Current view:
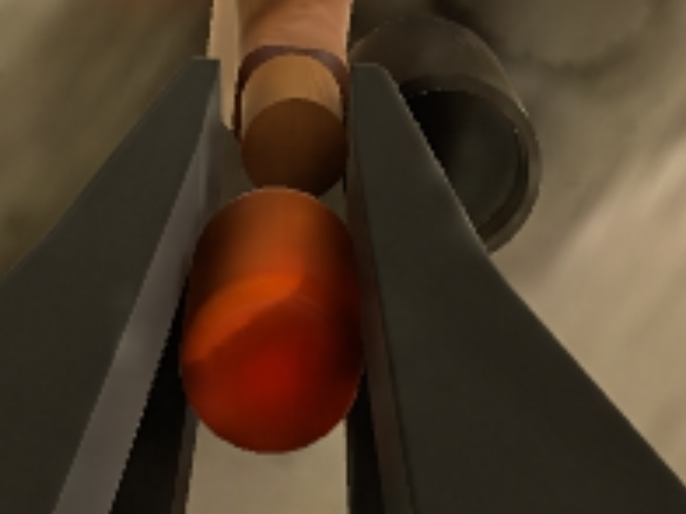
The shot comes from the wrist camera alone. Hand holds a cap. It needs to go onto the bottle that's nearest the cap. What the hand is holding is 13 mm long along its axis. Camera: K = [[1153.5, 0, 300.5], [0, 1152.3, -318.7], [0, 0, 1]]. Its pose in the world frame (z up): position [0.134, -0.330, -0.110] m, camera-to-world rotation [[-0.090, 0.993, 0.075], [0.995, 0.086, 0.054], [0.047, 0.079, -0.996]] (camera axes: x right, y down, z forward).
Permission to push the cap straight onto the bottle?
No. Tilt the cap's tail end 3° to the right and 3° away from the viewer, pivoting on its leading end. Shift the cap 2.2 mm to the right and 2.9 mm toward the viewer. Then slide it straight on.
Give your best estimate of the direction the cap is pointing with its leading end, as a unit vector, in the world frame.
[0.05, 0.05, -1.00]
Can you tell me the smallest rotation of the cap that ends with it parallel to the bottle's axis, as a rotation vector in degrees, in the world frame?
[-3, 3, 0]
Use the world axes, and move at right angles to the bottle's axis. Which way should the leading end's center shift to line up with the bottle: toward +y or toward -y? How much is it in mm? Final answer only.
+y, 1.7 mm
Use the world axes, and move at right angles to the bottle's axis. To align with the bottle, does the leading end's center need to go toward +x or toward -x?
-x
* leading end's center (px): (275, 263)
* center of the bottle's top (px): (295, 150)
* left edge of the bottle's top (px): (240, 155)
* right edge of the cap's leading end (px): (359, 258)
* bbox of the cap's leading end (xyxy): [193, 181, 358, 345]
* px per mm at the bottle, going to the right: 11.7
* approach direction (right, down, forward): [-0.05, -0.08, 1.00]
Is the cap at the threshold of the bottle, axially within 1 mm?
no
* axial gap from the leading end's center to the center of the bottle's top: 11.5 mm
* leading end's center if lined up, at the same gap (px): (301, 224)
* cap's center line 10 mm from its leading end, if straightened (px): (279, 350)
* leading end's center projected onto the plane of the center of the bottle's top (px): (272, 185)
